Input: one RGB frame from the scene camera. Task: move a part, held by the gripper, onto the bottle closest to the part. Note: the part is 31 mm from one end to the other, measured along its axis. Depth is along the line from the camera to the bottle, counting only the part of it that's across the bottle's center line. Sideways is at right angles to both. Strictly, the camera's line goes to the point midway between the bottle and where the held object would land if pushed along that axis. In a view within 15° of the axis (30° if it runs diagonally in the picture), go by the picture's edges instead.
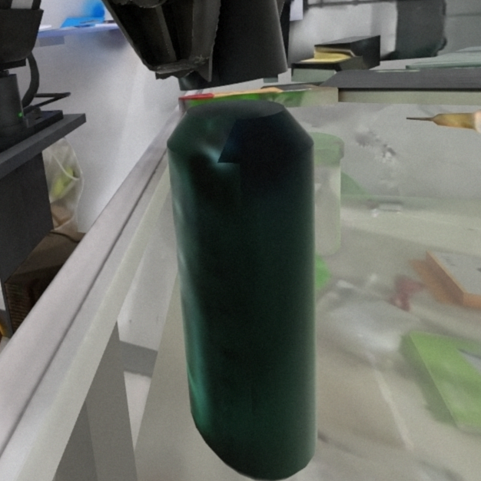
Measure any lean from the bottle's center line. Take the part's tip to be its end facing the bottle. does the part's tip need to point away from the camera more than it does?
yes

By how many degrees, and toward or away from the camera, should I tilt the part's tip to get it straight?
4 degrees, away from the camera.

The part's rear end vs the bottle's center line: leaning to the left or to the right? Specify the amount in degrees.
Left, 7 degrees

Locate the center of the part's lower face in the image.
(231, 80)

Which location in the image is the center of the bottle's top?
(233, 108)

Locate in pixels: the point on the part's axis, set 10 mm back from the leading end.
(222, 32)

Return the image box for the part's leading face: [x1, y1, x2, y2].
[179, 70, 288, 91]

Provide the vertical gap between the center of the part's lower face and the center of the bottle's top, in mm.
6 mm

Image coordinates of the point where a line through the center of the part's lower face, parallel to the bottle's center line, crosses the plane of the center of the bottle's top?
(232, 107)
